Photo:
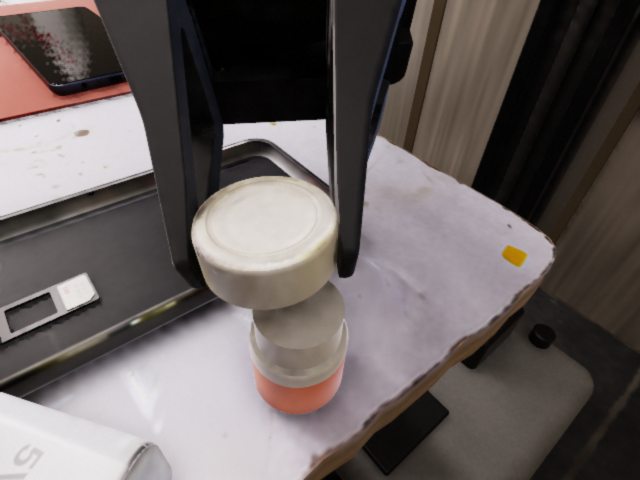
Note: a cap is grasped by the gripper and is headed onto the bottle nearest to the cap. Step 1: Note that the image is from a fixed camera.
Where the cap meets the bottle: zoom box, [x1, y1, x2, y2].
[150, 180, 390, 420]
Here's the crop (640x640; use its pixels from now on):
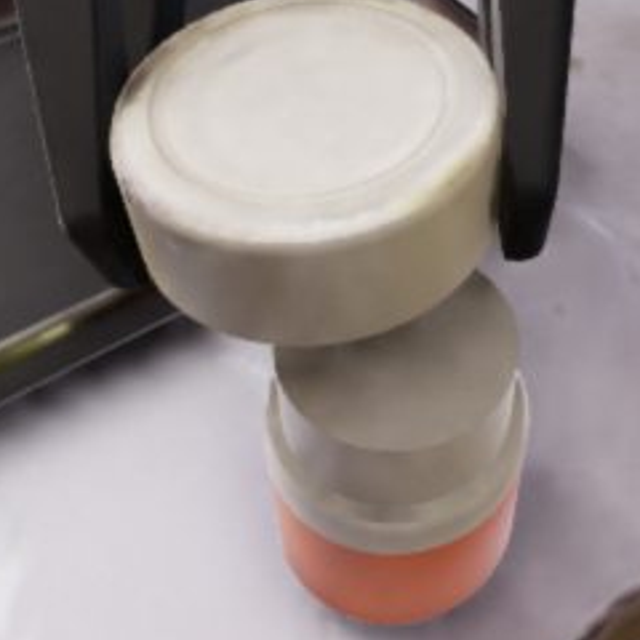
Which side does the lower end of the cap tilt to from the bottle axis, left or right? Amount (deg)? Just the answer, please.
3 degrees right
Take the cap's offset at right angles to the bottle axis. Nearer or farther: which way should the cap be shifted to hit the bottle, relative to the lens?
Nearer
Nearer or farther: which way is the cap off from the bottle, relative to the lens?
Farther
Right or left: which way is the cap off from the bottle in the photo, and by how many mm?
Left, 6.6 mm
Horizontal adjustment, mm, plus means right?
6.6 mm
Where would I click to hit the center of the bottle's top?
(396, 339)
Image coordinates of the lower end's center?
(322, 202)
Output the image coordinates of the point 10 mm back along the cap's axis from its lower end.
(310, 115)
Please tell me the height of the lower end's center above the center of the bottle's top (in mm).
16.5
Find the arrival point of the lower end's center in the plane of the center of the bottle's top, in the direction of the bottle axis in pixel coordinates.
(328, 319)
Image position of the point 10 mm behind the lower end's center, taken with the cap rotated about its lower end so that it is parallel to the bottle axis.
(317, 115)
